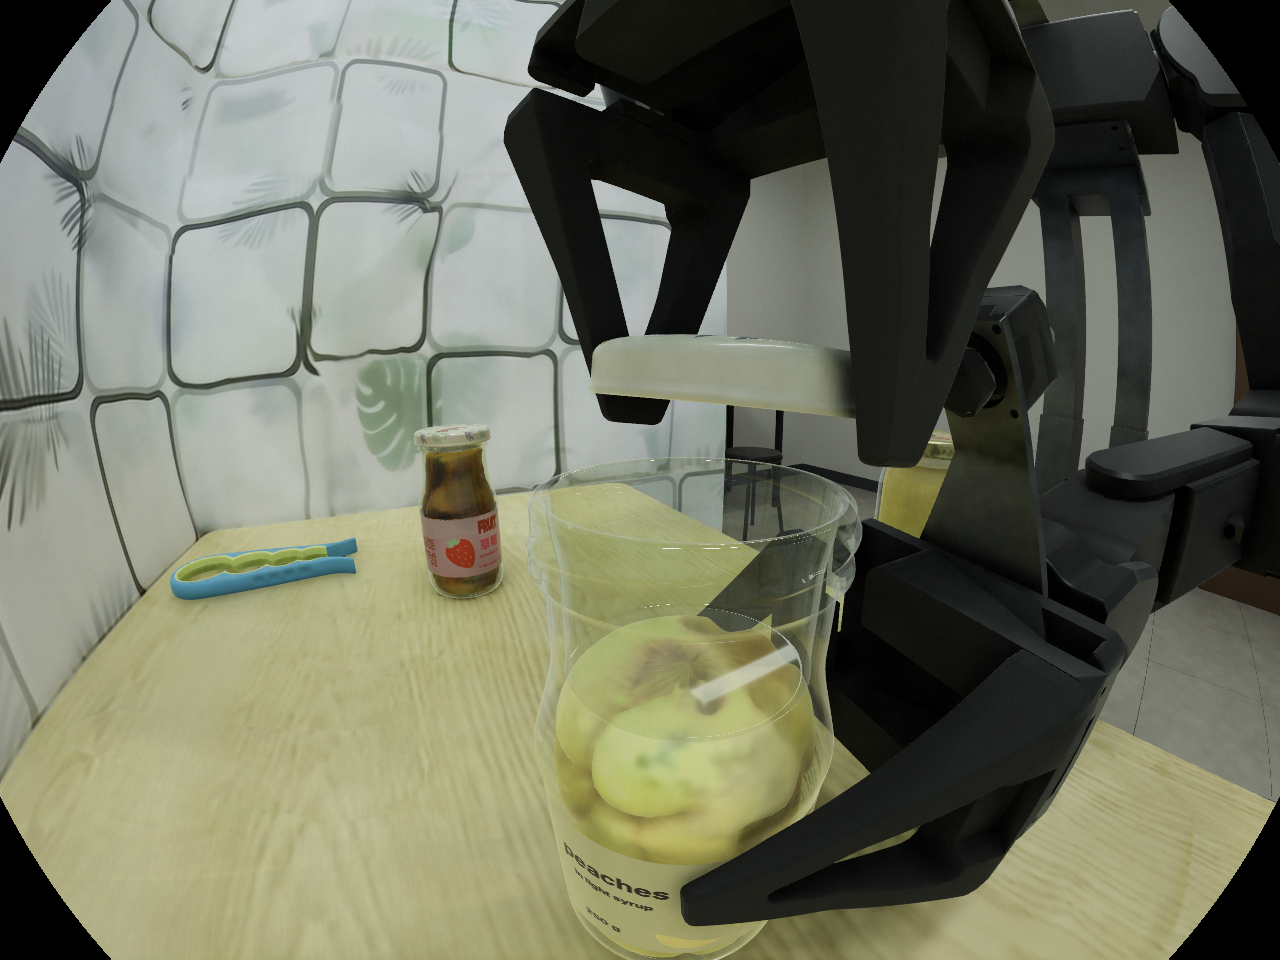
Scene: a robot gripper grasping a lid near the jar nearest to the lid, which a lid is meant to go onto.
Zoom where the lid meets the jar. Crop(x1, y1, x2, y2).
crop(320, 60, 1110, 850)
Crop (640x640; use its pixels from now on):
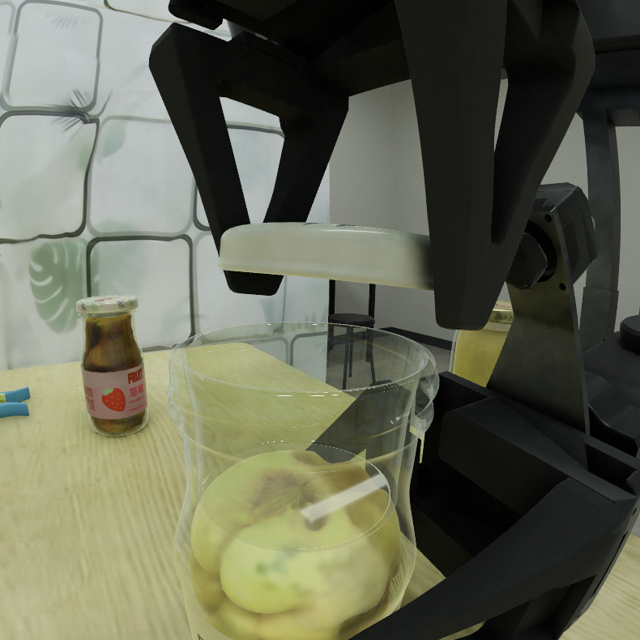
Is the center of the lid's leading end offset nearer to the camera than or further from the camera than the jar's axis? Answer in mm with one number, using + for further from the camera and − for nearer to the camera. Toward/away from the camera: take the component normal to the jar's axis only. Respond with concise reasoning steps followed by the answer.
Lower end at (350, 279), jar at (302, 345)
Gap along the axis ≈ 12.7 mm
Pushed straight on, it lands at (348, 334)
Its miss has a component of 12.5 px further from the camera
Scale that way ≈ 1.06 px/mm
Offset = 12.5 / 1.06 = 11.8 mm
Final answer: 11.8
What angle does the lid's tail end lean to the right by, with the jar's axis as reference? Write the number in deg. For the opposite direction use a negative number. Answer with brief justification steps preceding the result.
Lower end at (350, 279)
10 mm back along its center line: (353, 235)
If it were straight, that would be at (351, 235)
The difference has a component of 3.0 px to the right
At about 4.44 px/mm, that's 3.0 / 4.44 = 0.7 mm
Its tail end leans asin(0.7 / 10) = 4° that way, so its lower end points to the left
Final answer: 4
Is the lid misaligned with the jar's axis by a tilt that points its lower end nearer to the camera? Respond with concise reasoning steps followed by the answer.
If it were straight, the lid would be seen about 85° from end-on
It's seen about 89° from end-on
Its tail end leans 89 - 85 = 4° further from the camera, so its lower end points nearer to the camera
Final answer: yes
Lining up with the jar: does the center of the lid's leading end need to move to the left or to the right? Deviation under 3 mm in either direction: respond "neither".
left
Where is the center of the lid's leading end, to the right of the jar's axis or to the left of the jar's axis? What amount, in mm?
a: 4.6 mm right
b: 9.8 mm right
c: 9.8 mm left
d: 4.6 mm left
b
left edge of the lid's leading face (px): (221, 269)
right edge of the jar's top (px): (432, 350)
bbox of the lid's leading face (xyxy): [216, 269, 483, 296]
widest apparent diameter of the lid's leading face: 268 px
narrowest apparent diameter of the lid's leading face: 6 px
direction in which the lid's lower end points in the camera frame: [-0.07, 0.98, 0.18]
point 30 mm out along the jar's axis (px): (303, 195)
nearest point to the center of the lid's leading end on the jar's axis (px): (303, 283)
